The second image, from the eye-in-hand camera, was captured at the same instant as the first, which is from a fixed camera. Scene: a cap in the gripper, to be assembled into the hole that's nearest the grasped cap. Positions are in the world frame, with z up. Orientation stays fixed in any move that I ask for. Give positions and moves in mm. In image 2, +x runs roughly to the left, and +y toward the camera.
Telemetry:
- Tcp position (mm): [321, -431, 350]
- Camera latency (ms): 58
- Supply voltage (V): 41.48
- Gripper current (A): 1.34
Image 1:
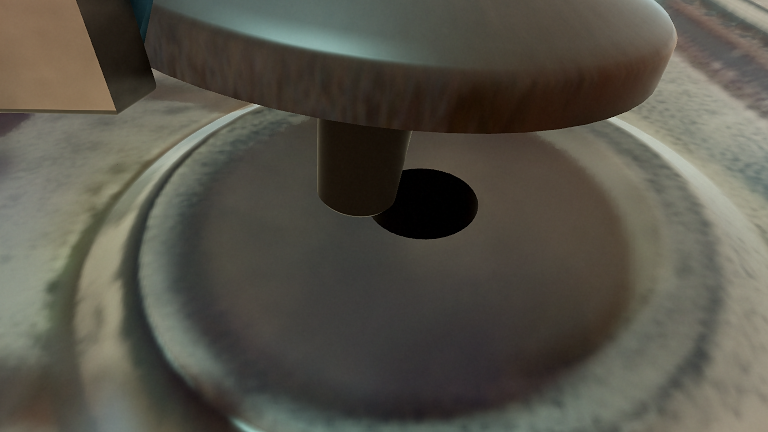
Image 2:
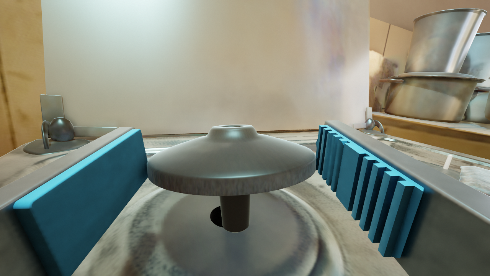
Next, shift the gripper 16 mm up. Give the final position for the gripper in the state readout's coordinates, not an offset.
[321, -431, 366]
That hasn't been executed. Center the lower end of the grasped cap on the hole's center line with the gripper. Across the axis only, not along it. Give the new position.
[327, -442, 350]
